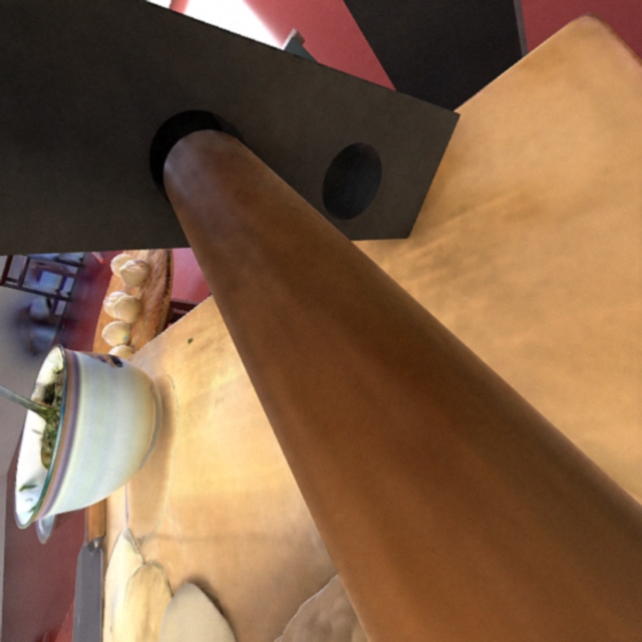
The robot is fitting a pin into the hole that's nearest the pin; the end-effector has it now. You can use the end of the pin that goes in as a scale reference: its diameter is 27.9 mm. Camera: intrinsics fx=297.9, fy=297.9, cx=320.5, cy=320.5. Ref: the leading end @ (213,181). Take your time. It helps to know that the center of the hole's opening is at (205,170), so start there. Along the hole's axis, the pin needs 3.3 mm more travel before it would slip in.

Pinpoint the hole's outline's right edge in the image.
(252,161)
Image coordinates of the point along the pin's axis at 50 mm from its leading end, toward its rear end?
(281,273)
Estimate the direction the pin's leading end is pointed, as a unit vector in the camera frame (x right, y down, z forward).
[-0.49, -0.65, 0.58]
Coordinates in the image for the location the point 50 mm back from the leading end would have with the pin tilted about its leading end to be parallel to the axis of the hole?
(292,261)
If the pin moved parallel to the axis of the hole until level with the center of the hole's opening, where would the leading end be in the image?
(210,177)
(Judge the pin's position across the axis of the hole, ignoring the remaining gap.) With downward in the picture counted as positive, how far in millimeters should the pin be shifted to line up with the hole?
-2.4 mm
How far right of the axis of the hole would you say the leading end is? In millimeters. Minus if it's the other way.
+0.7
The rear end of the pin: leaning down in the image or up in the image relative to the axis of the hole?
Down
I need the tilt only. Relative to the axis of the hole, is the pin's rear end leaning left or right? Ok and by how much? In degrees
Left, 3°
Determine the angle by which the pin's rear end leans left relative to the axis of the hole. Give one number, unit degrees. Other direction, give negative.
+3
